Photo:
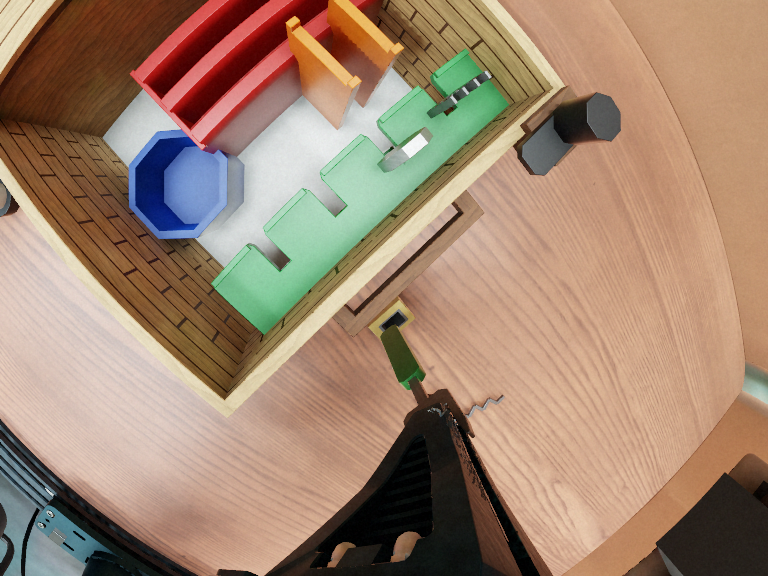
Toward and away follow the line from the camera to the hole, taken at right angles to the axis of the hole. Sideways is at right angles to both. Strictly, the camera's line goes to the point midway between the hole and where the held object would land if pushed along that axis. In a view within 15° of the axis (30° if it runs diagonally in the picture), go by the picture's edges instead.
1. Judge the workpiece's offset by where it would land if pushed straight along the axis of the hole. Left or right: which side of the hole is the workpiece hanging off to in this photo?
left
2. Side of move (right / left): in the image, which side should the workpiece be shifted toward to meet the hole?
Right
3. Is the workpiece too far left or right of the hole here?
left
